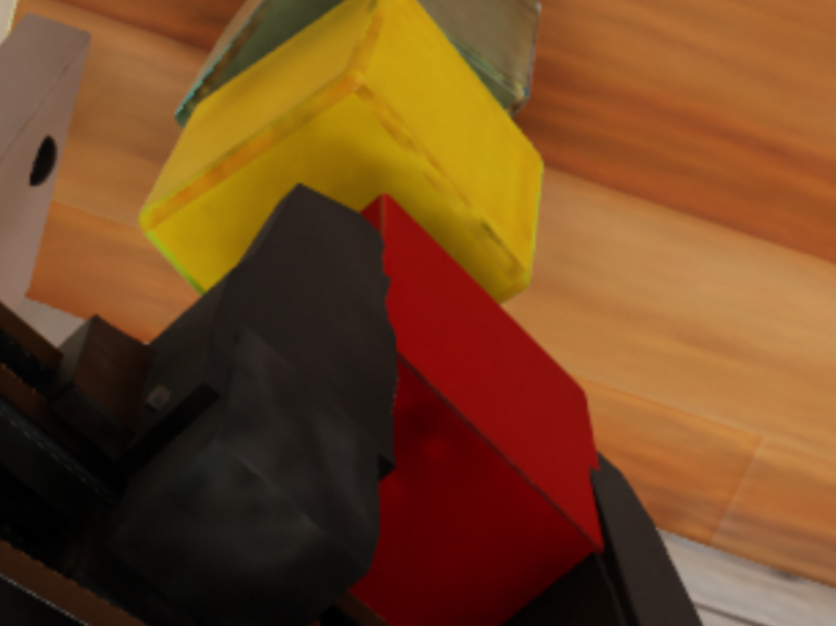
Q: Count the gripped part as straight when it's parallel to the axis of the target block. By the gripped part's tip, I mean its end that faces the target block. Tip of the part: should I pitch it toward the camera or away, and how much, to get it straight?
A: Toward, 5°

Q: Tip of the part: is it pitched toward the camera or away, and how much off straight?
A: Away, 5°

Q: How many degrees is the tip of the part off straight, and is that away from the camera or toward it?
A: 5°, away from the camera

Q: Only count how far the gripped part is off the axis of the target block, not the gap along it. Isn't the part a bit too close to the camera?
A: No

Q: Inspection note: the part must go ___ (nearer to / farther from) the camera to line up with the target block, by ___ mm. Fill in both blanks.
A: Nearer to, 7.2 mm

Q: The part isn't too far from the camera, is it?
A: Yes, it is.

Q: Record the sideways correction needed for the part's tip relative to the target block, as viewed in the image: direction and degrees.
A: Right, 5°

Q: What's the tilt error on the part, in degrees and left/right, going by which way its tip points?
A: 5° left

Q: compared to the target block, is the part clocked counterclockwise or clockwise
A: counterclockwise

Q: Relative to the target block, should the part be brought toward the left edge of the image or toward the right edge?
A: It should be brought toward the left edge.

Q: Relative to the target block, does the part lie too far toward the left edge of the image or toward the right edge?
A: It lies too far toward the right edge.

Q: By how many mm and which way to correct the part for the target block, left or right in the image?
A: 7.7 mm left
